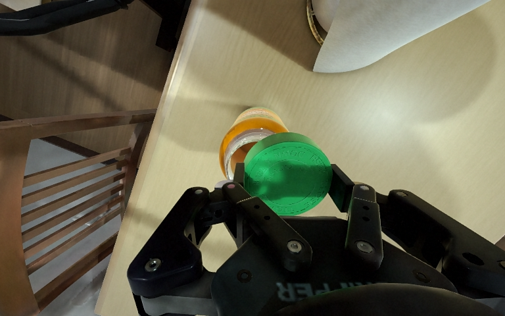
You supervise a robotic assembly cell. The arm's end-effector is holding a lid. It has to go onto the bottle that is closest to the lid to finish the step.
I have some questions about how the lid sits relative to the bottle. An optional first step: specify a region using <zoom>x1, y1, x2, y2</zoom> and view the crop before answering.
<zoom>200, 80, 380, 260</zoom>
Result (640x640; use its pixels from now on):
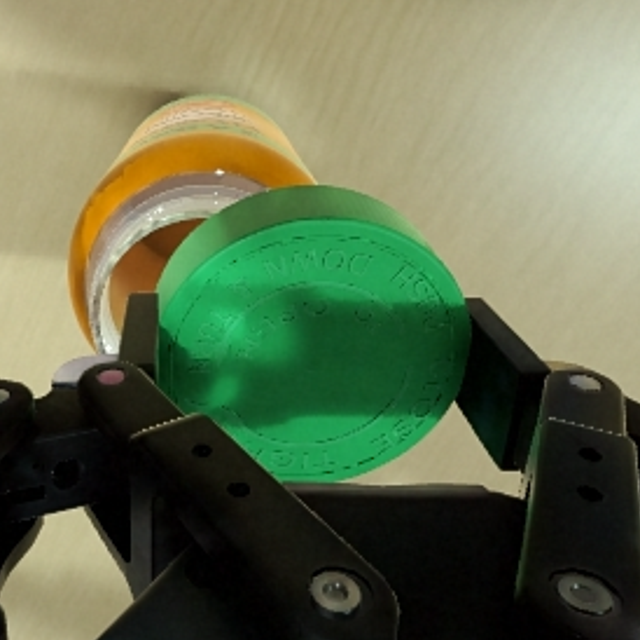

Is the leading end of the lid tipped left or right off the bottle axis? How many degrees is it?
left, 1.2 degrees

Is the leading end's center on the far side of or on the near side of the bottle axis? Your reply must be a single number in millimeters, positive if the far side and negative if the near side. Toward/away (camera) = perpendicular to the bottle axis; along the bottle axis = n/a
-3.1

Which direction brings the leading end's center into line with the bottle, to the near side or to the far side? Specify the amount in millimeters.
far side, 3.1 mm

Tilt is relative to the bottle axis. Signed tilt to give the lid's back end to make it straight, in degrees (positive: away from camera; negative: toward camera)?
-8.9°

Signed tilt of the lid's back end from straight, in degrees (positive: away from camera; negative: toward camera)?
+8.9°
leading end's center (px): (297, 323)
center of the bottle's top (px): (206, 323)
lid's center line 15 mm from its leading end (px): (308, 359)
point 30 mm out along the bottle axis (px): (207, 375)
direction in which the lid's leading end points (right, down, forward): [-0.03, -0.46, 0.89]
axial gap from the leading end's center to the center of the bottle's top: 16.8 mm
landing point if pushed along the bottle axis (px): (288, 299)
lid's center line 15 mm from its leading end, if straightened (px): (306, 350)
